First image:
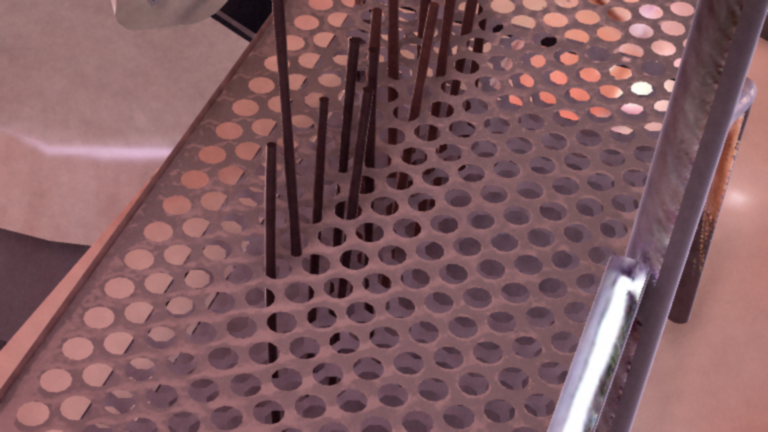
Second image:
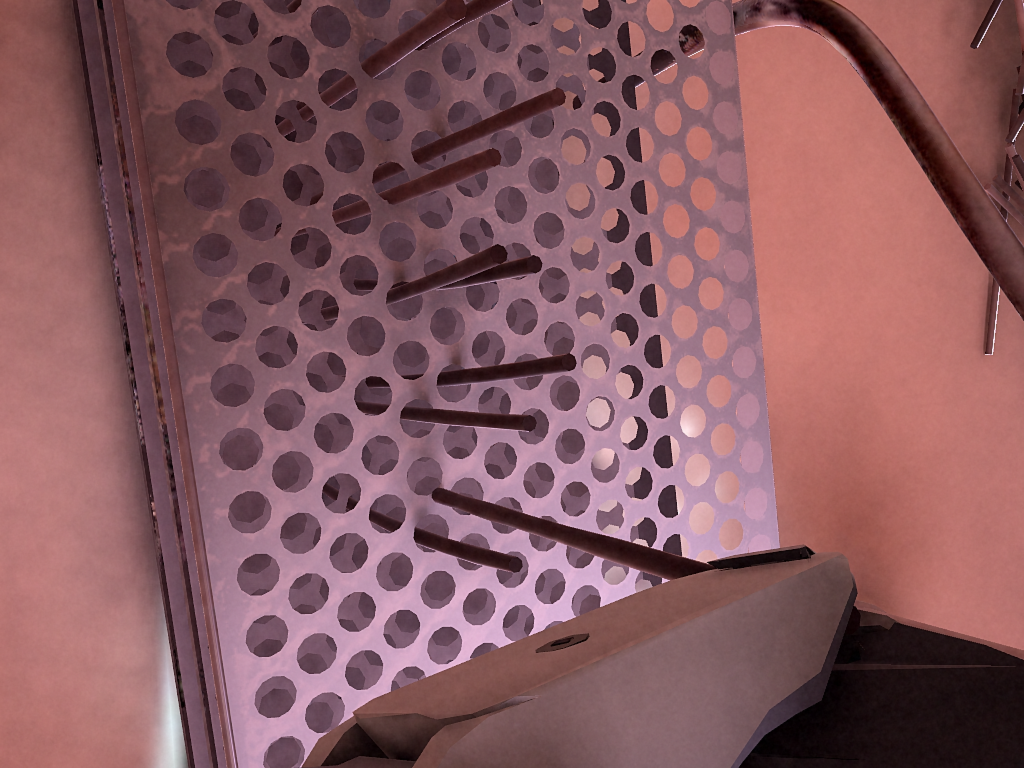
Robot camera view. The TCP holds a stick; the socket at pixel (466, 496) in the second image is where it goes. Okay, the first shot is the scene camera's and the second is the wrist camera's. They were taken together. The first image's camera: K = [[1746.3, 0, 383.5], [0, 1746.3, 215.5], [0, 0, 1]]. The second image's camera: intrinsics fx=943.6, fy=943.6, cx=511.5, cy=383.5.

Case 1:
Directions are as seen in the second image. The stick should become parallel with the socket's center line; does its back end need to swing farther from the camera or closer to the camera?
farther
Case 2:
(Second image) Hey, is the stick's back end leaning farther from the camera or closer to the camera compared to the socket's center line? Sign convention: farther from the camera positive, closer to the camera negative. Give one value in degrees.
-7
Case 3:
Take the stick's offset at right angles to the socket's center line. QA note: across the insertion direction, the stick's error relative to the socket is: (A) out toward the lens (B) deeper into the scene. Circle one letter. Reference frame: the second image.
A
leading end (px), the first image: (296, 253)
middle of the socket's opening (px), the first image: (315, 264)
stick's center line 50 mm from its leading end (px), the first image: (285, 102)
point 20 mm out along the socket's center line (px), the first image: (318, 210)
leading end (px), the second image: (438, 495)
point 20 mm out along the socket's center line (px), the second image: (513, 509)
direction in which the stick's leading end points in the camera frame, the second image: [-0.39, 0.01, 0.92]
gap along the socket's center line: 0.3 mm
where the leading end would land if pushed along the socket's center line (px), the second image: (438, 495)
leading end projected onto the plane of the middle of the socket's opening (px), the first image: (296, 254)
